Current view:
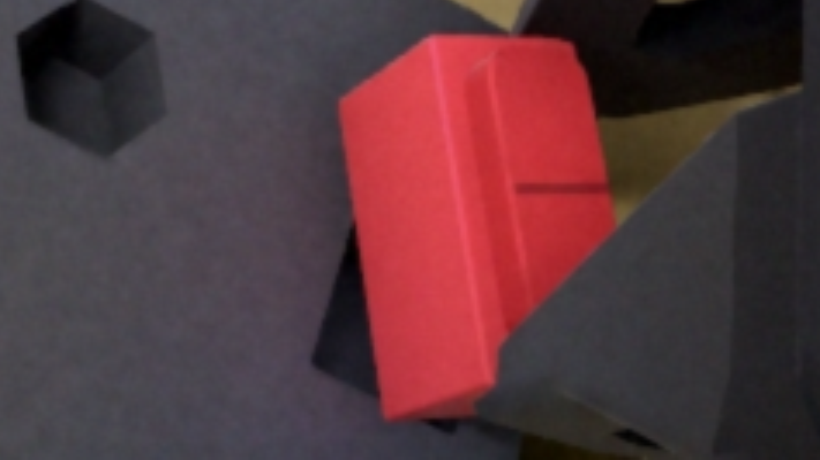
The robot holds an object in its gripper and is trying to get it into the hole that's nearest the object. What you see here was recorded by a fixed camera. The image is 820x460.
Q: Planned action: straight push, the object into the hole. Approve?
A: No. Swing the object's rear end 3° to the far side, pivoting on its leading end. Turn it 27° clockwise, as seen from its rear end. Shift the object 1 mm to the far side. Then slide it straight in.
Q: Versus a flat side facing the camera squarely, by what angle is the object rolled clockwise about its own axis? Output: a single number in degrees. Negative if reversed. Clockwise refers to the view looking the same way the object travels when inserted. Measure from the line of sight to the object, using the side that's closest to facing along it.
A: 21
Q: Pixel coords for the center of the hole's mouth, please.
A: (425, 249)
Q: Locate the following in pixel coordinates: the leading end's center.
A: (430, 253)
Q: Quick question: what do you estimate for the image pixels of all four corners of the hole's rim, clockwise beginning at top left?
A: (398, 75), (528, 147), (454, 437), (309, 364)
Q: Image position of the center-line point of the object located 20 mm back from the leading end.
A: (538, 200)
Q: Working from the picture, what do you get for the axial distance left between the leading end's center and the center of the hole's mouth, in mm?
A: 2 mm
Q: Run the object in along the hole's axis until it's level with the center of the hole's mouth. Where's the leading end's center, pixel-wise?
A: (419, 258)
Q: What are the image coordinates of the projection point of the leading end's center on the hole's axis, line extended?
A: (435, 245)
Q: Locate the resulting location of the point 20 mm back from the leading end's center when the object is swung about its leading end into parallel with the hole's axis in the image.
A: (546, 199)
